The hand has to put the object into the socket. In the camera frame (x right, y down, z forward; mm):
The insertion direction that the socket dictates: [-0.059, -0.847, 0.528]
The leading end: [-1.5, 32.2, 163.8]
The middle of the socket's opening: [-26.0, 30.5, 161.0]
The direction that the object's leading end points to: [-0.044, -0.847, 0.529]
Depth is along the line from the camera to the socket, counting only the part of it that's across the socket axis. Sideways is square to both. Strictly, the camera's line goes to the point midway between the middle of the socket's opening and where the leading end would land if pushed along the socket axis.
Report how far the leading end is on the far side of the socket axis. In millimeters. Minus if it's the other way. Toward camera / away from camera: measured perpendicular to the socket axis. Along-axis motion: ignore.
2
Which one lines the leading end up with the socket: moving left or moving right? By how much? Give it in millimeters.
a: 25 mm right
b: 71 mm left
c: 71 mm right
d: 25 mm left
d
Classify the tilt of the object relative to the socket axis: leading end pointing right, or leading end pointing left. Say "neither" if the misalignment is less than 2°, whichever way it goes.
neither
